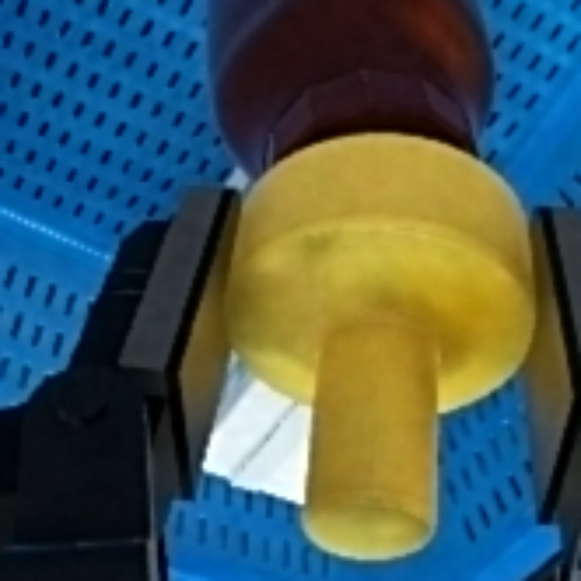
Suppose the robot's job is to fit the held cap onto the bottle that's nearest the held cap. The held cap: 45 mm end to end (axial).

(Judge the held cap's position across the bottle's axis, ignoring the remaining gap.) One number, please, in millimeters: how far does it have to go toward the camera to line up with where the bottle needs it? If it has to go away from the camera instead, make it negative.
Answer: -2.7 mm
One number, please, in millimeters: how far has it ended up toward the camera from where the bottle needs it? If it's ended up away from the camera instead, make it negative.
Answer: +2.7 mm
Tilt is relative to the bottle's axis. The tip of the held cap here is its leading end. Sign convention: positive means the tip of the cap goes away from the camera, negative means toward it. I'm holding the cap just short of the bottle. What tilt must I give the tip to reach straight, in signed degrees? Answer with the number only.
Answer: 8
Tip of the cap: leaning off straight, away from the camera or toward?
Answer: Toward
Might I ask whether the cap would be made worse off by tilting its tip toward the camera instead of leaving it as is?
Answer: Yes
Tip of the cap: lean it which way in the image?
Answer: Left
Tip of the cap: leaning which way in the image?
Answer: Right
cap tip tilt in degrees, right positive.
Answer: 10
